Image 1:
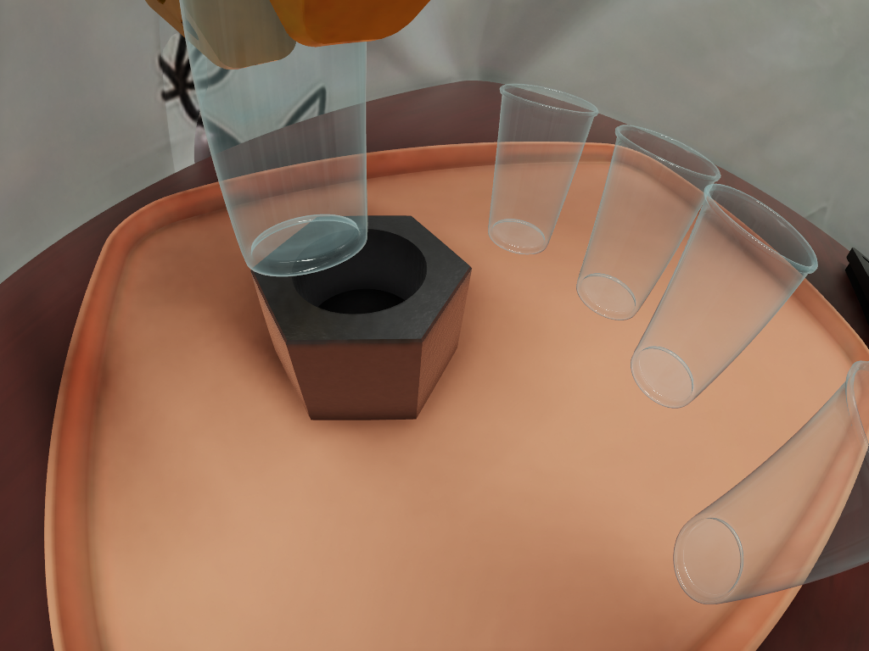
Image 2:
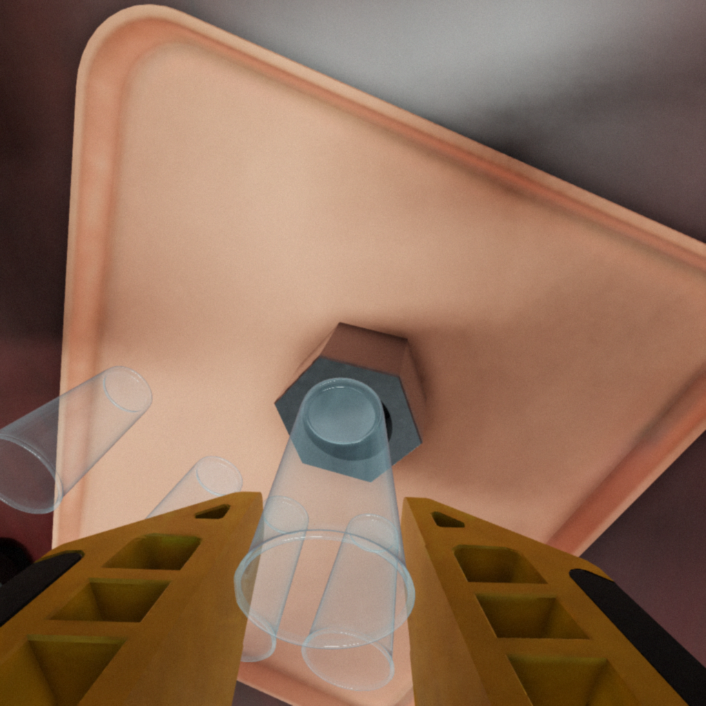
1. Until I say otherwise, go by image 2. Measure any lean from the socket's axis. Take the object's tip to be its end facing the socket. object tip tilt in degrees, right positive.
-9
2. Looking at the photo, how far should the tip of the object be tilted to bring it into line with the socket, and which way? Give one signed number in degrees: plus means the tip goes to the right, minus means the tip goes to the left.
9°
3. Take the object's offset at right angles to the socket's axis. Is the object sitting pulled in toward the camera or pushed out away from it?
Pulled in toward the camera, 11 mm.
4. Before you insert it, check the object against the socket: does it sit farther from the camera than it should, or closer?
Closer
